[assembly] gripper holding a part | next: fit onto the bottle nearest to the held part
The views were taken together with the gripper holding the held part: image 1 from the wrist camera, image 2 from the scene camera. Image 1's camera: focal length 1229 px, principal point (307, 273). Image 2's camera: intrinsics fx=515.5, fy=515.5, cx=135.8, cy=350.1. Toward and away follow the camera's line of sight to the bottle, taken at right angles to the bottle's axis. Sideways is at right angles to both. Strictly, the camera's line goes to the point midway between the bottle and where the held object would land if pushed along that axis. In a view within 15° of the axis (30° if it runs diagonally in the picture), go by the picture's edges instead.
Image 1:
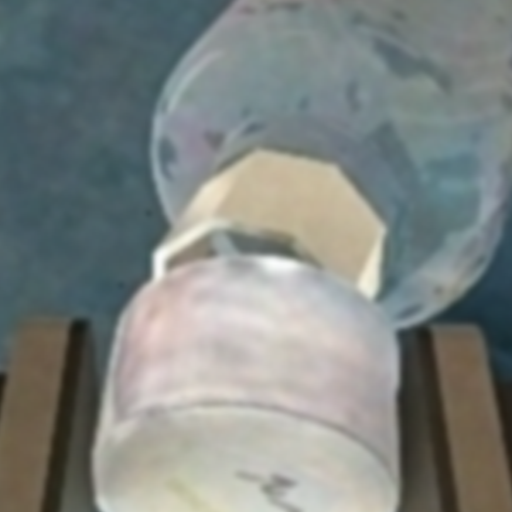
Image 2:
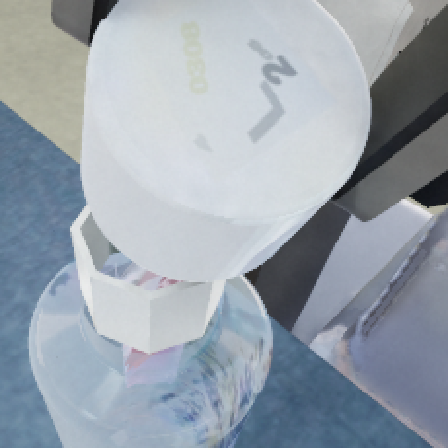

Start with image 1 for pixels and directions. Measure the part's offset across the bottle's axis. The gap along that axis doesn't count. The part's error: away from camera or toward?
Toward the camera.
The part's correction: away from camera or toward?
Away from the camera.
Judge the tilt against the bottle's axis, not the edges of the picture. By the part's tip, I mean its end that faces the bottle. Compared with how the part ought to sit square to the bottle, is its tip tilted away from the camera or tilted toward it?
Toward it
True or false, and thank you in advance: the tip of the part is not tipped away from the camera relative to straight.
True
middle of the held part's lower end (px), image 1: (258, 346)
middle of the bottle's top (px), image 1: (246, 310)
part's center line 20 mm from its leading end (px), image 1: (244, 490)
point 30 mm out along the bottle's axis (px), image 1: (155, 468)
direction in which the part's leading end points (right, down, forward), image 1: [0.05, -0.73, 0.68]
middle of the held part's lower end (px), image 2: (190, 180)
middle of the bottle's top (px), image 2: (152, 229)
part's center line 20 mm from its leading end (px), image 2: (233, 87)
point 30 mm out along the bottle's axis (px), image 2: (159, 50)
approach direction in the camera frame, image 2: [0.00, 0.49, 0.87]
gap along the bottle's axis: 10 mm
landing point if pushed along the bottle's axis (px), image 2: (185, 226)
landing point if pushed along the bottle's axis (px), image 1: (283, 299)
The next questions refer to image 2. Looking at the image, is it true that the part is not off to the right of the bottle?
No
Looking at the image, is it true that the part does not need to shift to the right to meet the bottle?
Yes
